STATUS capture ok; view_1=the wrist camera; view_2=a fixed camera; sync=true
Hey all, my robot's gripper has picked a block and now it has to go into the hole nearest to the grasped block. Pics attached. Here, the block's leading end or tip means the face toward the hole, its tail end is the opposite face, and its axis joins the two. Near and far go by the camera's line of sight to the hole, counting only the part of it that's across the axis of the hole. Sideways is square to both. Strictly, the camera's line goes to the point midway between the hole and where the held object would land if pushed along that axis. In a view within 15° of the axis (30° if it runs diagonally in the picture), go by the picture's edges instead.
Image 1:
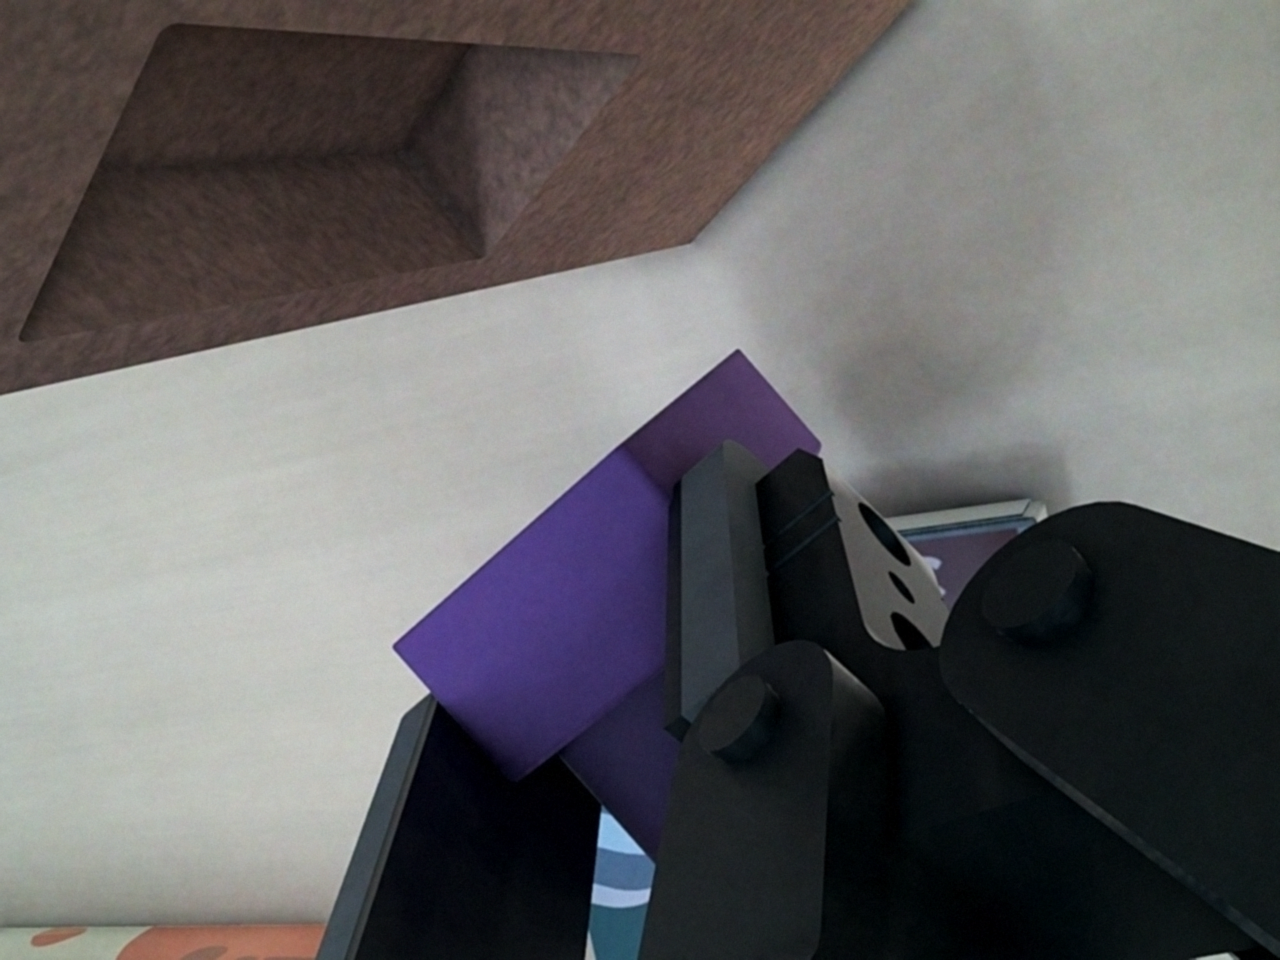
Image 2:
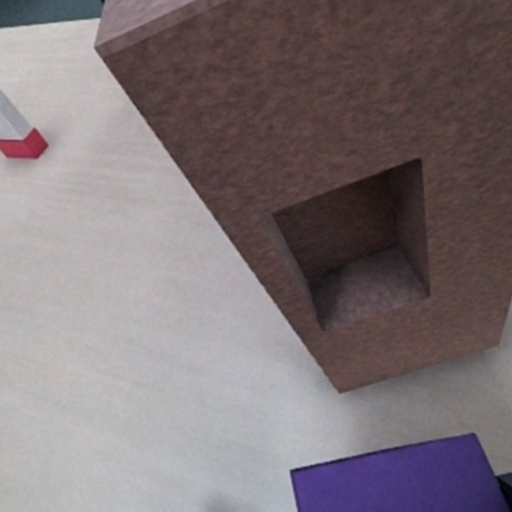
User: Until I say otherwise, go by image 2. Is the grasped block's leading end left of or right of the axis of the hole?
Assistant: left

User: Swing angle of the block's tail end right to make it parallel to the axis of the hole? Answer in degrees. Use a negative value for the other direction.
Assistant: 3

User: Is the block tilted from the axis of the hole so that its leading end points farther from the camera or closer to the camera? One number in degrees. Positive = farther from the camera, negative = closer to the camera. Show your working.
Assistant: If it were straight, the block would be seen about 82° from end-on
It's seen about 90° from end-on
Its tail end leans 90 - 82 = 8° farther from the camera, so its leading end points closer to the camera
Final answer: -8

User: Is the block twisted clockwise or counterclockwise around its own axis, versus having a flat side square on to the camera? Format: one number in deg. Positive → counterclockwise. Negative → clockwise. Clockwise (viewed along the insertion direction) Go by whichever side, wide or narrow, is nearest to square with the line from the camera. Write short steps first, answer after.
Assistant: Across its leading end, its midline runs from (289, 470) to (426, 441)
Square to the camera, that would run from (289, 470) to (428, 440)
So it's rolled about 8° clockwise
Final answer: -8

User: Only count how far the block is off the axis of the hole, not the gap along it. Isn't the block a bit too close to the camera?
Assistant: No

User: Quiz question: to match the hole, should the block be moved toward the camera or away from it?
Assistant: Toward it

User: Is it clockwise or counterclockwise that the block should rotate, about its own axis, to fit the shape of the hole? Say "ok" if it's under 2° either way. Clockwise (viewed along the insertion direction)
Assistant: counterclockwise

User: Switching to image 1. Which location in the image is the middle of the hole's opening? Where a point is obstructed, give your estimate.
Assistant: (376, 177)

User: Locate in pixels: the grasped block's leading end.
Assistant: (594, 471)

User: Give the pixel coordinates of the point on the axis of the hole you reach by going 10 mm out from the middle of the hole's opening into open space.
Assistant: (438, 255)

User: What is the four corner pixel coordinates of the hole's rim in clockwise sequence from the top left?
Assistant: (163, 22), (642, 54), (486, 257), (14, 344)

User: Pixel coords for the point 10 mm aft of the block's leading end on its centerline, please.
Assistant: (650, 535)

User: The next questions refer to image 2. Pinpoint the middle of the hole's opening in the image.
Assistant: (360, 265)

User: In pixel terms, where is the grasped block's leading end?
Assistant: (358, 455)

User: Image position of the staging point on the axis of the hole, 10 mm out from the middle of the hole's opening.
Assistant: (378, 303)

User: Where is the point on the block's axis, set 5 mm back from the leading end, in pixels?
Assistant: (366, 484)

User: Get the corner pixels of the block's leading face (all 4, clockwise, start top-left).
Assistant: (289, 469), (397, 446), (477, 431), (289, 472)

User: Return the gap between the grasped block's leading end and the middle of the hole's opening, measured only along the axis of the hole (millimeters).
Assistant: 31.4

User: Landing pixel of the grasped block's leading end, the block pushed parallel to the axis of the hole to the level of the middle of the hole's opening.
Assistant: (314, 320)

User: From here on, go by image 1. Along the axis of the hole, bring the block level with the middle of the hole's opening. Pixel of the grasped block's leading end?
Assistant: (433, 270)
